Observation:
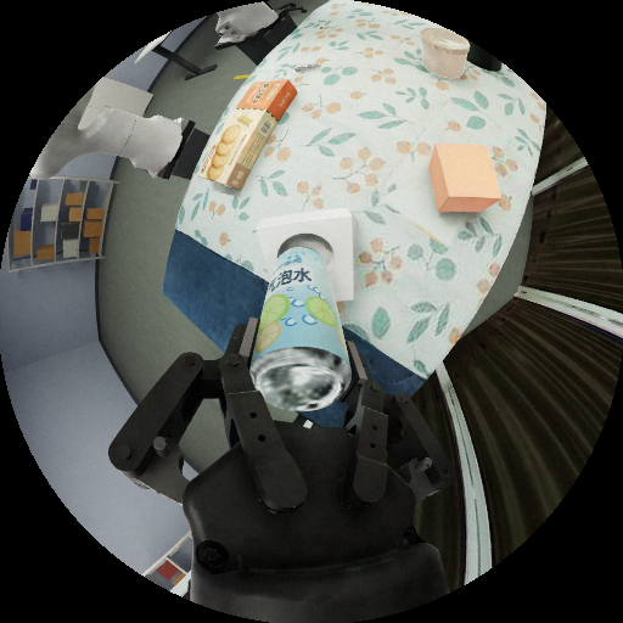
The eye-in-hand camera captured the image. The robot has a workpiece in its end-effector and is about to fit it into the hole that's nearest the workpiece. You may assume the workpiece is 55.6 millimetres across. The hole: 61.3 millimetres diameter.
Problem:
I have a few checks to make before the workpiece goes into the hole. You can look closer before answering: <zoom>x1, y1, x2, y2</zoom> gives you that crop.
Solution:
<zoom>120, 150, 430, 460</zoom>
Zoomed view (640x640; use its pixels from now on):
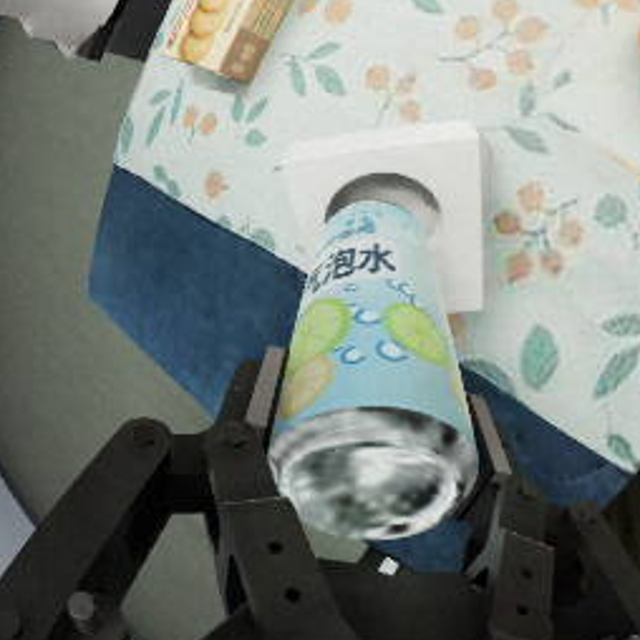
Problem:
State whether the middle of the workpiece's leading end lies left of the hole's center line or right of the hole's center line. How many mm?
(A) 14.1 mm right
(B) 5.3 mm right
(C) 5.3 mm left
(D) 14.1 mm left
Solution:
C
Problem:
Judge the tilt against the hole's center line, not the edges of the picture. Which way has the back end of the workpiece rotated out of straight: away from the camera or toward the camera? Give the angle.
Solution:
Toward the camera, 8°
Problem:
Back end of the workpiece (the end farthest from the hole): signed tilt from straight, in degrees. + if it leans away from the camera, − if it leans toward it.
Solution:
-8°
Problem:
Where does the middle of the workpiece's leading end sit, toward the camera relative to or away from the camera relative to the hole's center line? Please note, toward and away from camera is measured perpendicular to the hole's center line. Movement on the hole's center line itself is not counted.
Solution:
away
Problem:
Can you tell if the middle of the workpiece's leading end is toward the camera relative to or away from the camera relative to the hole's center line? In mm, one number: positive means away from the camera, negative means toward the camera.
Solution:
8.0
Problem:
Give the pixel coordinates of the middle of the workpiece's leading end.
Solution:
[372, 245]
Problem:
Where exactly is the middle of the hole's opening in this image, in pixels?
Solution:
[383, 226]
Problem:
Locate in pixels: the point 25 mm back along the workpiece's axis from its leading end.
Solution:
[372, 268]
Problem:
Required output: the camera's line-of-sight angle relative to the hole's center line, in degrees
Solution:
30
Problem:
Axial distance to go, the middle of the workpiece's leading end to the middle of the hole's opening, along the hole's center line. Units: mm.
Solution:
Unclear at this size: probably 0 to 12 mm. A closer look would settle it.
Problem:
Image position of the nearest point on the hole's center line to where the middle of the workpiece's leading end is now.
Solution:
[383, 232]
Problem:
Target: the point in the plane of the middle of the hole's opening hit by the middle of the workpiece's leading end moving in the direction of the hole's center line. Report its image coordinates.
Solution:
[373, 239]
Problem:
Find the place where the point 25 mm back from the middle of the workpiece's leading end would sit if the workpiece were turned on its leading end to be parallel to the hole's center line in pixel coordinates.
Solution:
[371, 274]
